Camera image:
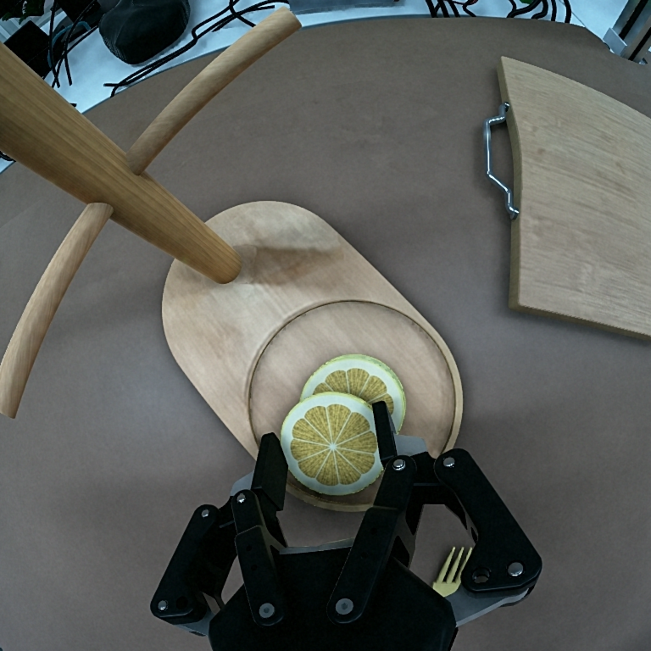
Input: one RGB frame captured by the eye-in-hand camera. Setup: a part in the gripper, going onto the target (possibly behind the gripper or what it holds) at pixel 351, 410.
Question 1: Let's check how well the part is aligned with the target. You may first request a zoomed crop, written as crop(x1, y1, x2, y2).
crop(150, 280, 460, 590)
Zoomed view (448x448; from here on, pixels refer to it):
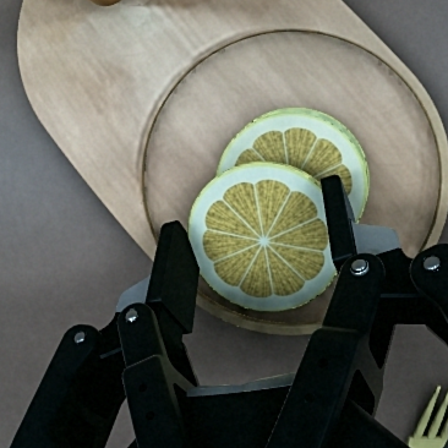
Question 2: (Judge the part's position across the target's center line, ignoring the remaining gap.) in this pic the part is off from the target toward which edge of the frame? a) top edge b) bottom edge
b
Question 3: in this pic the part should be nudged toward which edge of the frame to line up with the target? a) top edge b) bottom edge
a
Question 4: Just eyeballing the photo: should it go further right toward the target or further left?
It should go further right.
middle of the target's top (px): x=290, y=188
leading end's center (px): x=265, y=237
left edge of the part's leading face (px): x=190, y=232
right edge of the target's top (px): x=368, y=187
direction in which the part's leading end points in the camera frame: [0.20, 0.02, 0.98]
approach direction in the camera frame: [0.11, 0.13, 0.99]
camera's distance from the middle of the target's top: 18.6 cm
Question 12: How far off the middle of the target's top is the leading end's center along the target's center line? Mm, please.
Unclear when looking along the axis: probably 0 to 11 mm. A side view would settle it.
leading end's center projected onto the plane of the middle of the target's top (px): x=267, y=233
